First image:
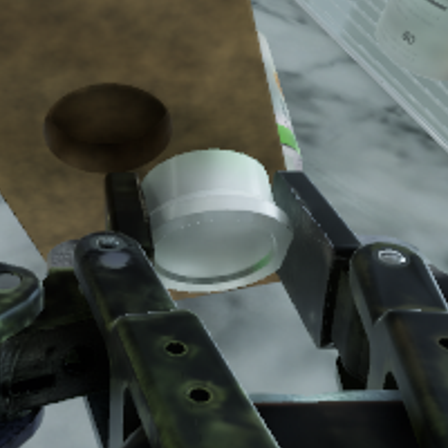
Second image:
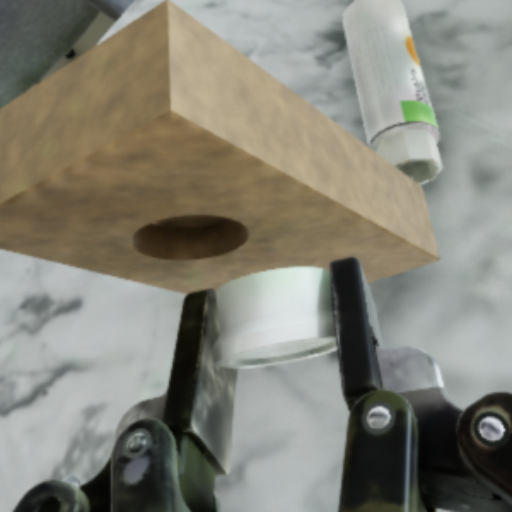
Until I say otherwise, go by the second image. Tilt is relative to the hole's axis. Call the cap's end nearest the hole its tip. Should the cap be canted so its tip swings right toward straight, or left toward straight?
Right
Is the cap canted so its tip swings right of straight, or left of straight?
Left
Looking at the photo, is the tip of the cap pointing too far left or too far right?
It's pointing too far left.
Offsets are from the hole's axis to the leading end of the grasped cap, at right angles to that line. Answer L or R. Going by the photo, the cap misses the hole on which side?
R
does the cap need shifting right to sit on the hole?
no
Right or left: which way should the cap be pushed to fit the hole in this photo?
It should be pushed to the left.
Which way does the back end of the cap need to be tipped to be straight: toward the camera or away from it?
The back end needs to be tipped toward the camera.
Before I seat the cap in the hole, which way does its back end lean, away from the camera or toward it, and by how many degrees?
Away from the camera, by 4 degrees.
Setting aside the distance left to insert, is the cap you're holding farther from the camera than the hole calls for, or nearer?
Nearer
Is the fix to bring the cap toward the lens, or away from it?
Away from the lens, 5.8 mm.
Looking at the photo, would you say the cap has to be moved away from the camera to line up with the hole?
Yes
